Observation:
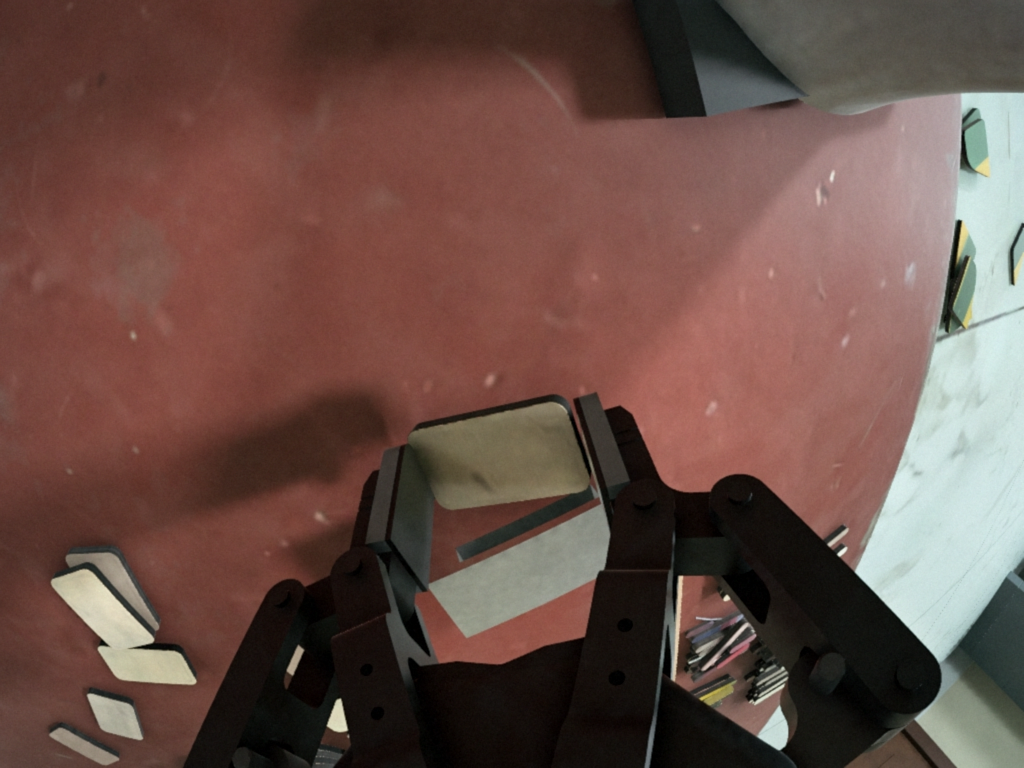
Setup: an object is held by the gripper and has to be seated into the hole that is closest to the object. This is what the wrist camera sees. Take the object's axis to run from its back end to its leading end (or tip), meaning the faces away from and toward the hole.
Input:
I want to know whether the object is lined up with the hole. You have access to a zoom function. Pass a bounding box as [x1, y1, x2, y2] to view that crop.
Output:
[390, 360, 680, 650]
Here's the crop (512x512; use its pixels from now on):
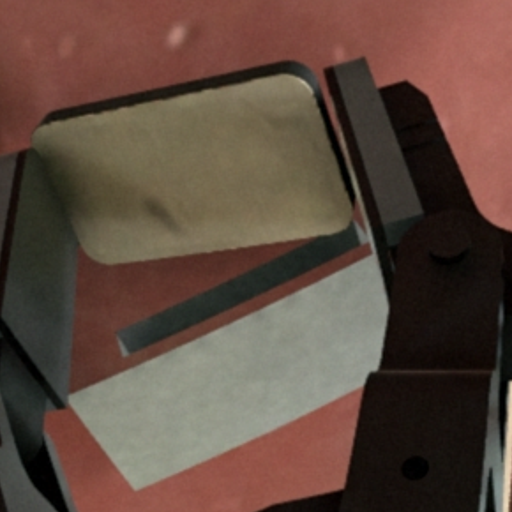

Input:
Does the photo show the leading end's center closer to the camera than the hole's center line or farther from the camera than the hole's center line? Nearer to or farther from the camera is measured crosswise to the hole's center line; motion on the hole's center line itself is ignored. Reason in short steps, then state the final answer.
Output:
Leading end at (220, 242), hole at (241, 288)
Gap along the axis ≈ 19.0 mm
Pushed straight in, it lands at (252, 314)
Its miss has a component of 28.1 px closer to the camera
Scale that way ≈ 3.9 px/mm
Offset = 28.1 / 3.9 = 7.2 mm
So: closer

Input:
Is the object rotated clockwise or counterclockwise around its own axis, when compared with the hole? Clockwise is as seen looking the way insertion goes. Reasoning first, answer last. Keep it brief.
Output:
Across its leading end, its midline runs from (101, 257) to (354, 221)
Matched to the hole, that would run from (94, 298) to (344, 184)
So it's rolled about 29° clockwise
So: clockwise

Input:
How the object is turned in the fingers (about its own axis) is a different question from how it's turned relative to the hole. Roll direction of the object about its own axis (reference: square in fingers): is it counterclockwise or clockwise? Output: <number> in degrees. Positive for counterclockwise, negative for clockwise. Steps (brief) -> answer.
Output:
Across its leading end, its midline runs from (101, 257) to (354, 221)
Square in the fingers, that would run from (93, 278) to (353, 200)
So it's rolled about 15° clockwise
So: -15

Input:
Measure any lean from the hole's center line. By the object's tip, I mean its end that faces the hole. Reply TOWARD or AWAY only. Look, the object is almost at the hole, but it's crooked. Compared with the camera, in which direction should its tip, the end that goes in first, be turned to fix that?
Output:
AWAY

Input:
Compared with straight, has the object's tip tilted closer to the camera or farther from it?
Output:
Closer to the camera.

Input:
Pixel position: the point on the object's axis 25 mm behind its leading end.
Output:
(166, 114)

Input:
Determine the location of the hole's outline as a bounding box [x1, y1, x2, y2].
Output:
[114, 219, 370, 357]

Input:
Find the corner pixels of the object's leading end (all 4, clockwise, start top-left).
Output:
(105, 249), (355, 212), (352, 230), (96, 266)

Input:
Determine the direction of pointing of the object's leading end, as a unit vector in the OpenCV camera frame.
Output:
[0.34, 0.88, 0.35]

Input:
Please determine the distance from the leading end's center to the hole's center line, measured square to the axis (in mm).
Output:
7.2 mm
